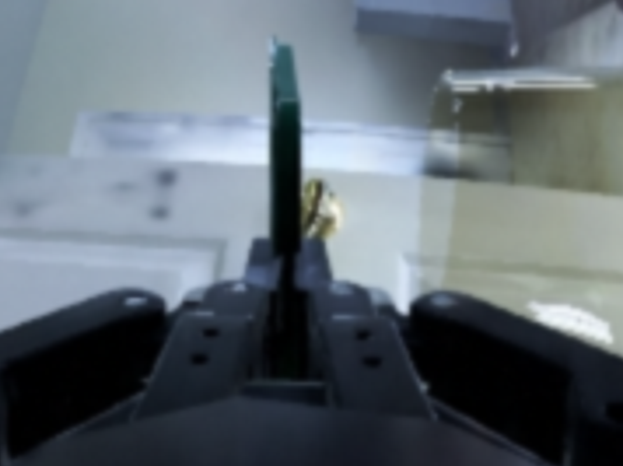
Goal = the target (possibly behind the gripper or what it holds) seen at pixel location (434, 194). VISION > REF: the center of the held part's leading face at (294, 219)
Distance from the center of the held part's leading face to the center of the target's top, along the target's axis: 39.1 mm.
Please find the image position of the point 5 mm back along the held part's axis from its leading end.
(275, 219)

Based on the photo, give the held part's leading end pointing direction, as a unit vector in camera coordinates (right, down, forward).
[1.00, -0.01, 0.01]

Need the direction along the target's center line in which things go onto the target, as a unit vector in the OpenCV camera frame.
[1.00, 0.07, -0.05]

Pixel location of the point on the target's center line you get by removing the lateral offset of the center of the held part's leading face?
(297, 184)

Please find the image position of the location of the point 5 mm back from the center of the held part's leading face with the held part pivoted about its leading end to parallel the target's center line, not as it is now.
(275, 218)

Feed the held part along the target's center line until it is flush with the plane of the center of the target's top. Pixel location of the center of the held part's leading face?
(435, 229)

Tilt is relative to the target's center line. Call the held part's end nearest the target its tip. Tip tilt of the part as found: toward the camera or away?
As found, the tip is tilted 4.2° away from the camera.

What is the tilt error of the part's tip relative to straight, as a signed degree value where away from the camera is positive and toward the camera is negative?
+4.2°

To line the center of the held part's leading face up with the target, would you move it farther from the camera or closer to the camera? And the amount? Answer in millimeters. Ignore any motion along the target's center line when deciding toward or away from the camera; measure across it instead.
Hard to tell from this view: somewhere between 6 mm closer and 23 mm farther. A closer look or another angle would help.

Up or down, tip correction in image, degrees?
Down 3.8°

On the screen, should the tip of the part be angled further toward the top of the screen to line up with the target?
No
